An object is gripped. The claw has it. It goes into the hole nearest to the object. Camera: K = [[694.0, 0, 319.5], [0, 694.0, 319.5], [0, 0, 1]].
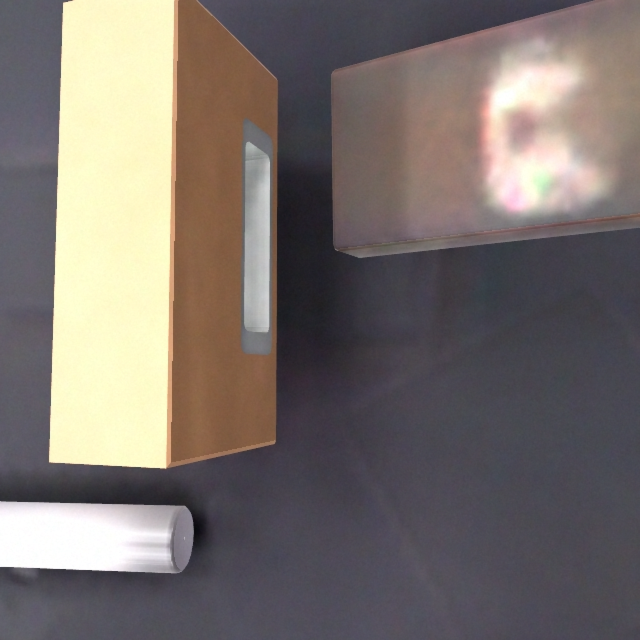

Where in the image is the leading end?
(342, 165)

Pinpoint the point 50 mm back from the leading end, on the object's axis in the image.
(518, 133)

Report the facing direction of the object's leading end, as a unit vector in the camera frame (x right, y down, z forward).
[-0.86, 0.05, 0.51]

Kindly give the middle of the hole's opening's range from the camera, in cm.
19.7 cm

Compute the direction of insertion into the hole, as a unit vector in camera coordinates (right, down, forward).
[-0.94, 0.03, 0.34]

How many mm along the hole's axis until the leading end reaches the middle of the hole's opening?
22 mm

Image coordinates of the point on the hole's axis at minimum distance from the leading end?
(331, 233)

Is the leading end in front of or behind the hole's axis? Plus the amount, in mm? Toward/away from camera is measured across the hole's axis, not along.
behind, 14 mm

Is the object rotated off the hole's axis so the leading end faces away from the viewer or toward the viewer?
away

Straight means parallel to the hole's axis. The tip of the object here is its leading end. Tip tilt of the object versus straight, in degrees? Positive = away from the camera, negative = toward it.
+10.0°

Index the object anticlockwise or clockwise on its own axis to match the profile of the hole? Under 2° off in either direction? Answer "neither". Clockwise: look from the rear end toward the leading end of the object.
neither

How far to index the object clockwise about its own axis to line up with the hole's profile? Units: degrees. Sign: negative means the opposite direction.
-0.1
